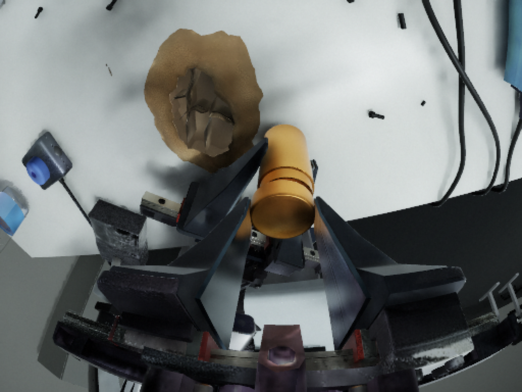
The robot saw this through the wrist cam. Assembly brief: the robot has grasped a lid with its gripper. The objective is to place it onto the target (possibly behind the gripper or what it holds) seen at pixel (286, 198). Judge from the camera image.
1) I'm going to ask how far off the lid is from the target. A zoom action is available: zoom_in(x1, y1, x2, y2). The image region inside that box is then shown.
zoom_in(220, 150, 330, 260)
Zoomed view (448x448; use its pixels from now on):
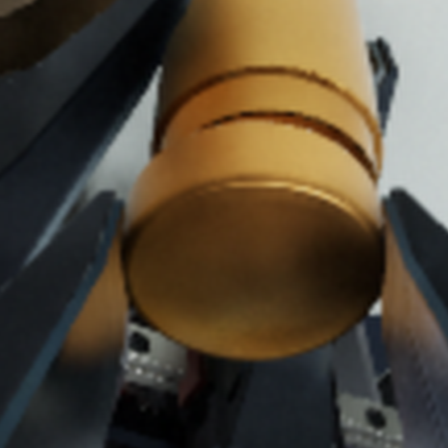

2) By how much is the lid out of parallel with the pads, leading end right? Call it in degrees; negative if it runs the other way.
0

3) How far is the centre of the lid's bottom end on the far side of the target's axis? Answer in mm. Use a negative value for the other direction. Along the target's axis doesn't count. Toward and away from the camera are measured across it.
-1.5
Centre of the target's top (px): (268,198)
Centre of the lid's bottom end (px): (253,222)
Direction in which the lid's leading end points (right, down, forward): [0.06, -0.65, 0.75]
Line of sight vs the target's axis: 43°
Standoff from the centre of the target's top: 6.3 mm
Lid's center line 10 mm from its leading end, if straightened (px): (253,279)
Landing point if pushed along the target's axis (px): (253,190)
